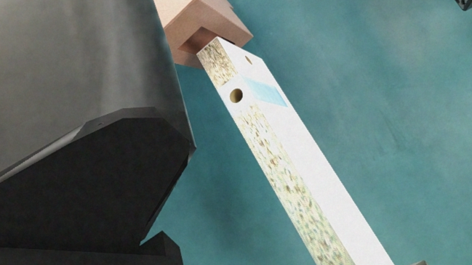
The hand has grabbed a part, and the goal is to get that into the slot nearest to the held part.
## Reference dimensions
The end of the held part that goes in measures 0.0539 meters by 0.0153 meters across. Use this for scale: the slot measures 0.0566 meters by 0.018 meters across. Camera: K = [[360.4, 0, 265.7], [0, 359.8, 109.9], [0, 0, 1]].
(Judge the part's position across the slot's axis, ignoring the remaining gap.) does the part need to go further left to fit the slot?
yes
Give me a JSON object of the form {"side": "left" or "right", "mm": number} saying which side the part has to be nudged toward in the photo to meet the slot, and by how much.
{"side": "left", "mm": 6.5}
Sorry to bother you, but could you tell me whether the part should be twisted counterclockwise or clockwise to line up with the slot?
Clockwise
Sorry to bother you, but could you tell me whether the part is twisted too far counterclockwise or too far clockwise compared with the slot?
Counterclockwise
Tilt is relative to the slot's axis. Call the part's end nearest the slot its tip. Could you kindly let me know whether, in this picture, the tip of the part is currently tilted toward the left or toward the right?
The tip is tilted toward the right.
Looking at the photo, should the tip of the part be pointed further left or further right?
It should be pointed further left.
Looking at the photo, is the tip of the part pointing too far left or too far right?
It's pointing too far right.
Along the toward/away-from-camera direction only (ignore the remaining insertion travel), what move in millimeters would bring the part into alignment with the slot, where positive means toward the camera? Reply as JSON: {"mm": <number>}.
{"mm": 2.8}
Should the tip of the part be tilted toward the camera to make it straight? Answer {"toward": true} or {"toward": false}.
{"toward": true}
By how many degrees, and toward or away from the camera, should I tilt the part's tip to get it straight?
11 degrees, toward the camera.
